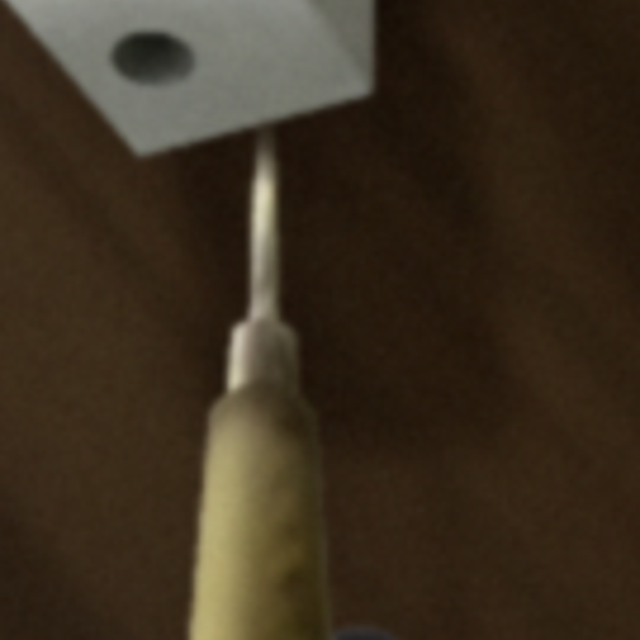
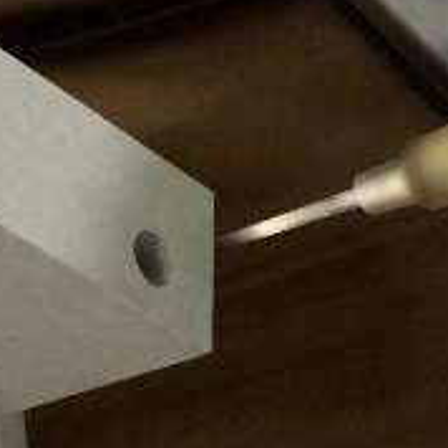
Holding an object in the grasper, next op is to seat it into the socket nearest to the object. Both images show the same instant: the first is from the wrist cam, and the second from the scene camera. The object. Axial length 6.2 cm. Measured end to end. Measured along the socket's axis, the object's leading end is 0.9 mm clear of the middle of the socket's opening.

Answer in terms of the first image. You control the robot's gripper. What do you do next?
Shift the object 7.7 mm left and 4.6 mm toward the camera. Then guide it straight in.
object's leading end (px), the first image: [266, 120]
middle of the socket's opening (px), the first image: [153, 59]
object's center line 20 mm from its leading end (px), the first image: [264, 383]
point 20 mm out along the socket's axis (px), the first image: [133, 318]
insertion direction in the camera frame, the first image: [0.04, -0.79, 0.61]
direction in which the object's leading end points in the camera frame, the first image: [0.02, -0.81, 0.59]
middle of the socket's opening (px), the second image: [153, 258]
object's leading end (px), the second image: [212, 246]
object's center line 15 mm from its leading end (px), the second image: [349, 200]
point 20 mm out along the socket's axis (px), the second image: [337, 192]
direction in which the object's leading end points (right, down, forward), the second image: [-0.70, 0.29, 0.65]
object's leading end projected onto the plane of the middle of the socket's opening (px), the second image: [205, 249]
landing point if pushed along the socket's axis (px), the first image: [266, 109]
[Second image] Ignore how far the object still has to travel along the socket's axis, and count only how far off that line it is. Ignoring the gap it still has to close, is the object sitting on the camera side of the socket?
No
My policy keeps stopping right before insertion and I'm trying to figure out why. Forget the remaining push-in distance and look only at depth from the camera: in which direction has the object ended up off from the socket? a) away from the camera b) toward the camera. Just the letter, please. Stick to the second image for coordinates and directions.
a
